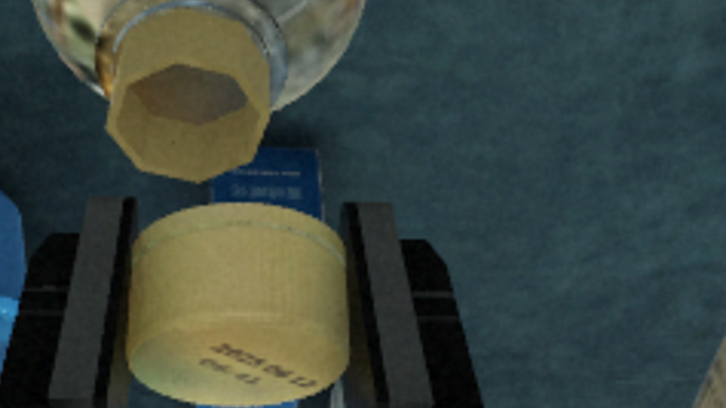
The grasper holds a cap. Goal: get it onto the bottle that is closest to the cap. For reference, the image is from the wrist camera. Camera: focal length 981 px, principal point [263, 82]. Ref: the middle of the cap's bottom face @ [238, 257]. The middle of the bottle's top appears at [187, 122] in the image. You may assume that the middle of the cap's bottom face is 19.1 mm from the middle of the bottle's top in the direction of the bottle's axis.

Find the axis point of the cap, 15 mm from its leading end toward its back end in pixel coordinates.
[238, 356]

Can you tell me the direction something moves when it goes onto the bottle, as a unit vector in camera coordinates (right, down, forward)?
[-0.02, -0.60, 0.80]

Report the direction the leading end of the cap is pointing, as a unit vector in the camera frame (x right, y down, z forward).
[-0.01, -0.79, 0.62]

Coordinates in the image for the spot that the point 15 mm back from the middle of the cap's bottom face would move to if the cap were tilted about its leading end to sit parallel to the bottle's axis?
[238, 341]

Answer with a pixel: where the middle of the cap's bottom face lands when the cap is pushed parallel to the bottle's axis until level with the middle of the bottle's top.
[239, 167]

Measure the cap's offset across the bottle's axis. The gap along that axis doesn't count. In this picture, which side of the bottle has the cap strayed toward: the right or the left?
It has strayed toward the right.

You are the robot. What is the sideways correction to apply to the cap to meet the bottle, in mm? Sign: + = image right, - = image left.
-8.4 mm

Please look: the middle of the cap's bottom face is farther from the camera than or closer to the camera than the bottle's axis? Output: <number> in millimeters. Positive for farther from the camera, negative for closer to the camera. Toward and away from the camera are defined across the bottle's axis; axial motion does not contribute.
9.1

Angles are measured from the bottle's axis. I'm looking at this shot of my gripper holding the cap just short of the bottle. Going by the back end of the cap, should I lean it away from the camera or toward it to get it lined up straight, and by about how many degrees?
Toward the camera, 15°

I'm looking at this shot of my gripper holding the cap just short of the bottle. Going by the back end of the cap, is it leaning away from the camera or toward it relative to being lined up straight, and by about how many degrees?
Away from the camera, 15°

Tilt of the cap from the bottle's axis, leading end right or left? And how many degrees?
left, 1 deg
